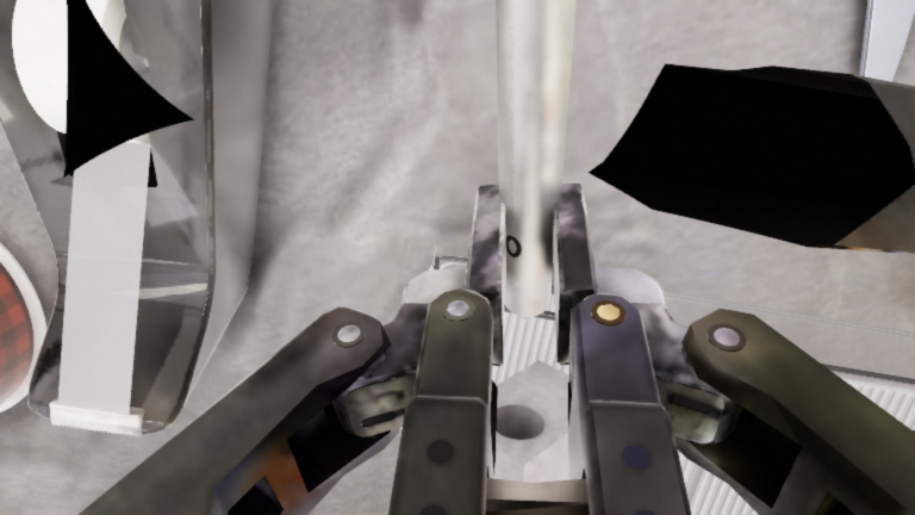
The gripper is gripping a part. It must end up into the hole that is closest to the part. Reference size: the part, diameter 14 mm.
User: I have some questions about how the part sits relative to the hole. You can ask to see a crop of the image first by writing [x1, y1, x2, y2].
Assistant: [260, 45, 730, 515]
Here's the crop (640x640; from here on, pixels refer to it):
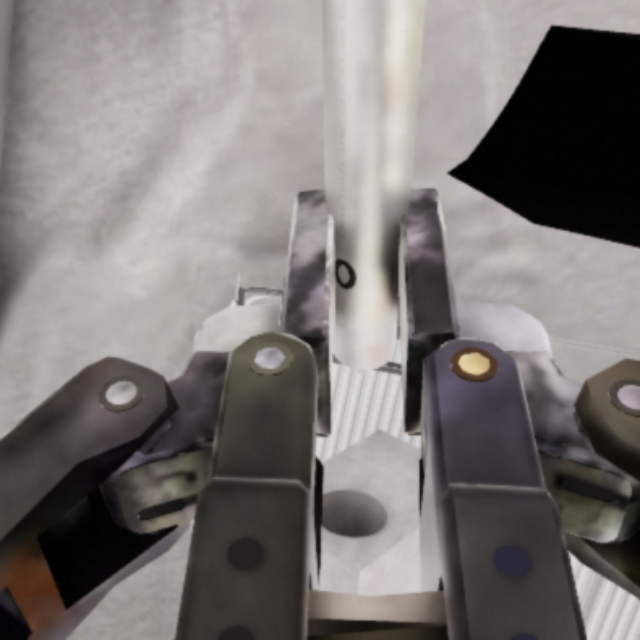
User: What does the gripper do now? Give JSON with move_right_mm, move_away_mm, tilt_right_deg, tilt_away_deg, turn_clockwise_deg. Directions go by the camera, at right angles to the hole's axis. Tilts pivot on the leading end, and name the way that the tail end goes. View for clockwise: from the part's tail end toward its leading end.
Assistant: {"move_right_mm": 0.5, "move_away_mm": 0.6, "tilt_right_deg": 3, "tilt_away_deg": 27, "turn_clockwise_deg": 0}
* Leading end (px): [362, 370]
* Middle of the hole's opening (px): [349, 512]
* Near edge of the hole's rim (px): [347, 536]
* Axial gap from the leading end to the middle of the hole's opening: 35.2 mm
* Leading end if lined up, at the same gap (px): [365, 369]
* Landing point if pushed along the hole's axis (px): [346, 514]
